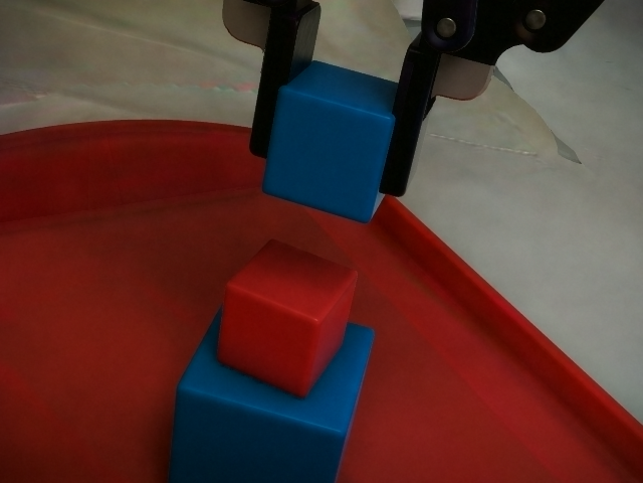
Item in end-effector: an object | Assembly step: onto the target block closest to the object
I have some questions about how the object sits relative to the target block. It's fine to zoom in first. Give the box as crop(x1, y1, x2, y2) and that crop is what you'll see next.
crop(100, 10, 500, 410)
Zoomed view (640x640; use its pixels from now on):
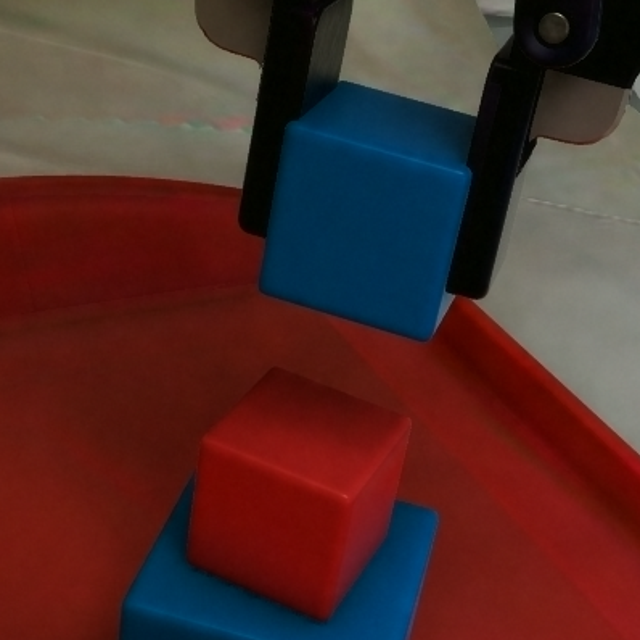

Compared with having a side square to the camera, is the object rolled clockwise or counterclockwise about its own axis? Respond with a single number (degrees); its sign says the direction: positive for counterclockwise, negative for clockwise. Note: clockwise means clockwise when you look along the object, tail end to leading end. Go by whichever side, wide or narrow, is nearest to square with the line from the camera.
-11

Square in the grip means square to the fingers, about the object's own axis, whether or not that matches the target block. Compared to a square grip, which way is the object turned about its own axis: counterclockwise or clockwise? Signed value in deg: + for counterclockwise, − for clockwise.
-1

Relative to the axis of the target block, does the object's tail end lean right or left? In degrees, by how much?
right, 1°

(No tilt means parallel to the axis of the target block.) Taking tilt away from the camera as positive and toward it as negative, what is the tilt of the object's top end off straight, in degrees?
+5°

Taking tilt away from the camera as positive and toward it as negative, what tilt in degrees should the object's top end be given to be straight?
-5°

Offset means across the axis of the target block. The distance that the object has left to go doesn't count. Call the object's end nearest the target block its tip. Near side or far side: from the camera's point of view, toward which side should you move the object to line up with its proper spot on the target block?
Near side

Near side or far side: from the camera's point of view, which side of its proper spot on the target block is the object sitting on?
Far side

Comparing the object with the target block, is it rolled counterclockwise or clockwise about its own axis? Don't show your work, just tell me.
counterclockwise

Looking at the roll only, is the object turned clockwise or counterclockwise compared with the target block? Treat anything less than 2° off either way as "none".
counterclockwise

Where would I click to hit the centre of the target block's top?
(310, 426)

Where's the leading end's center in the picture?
(364, 288)

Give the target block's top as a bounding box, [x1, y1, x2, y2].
[197, 361, 415, 499]

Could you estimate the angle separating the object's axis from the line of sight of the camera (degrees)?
66°

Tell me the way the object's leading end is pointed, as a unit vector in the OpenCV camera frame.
[-0.19, 0.87, 0.46]

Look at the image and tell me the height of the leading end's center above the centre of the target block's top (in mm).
28.9 mm

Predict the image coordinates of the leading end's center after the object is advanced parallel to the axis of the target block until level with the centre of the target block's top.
(338, 427)
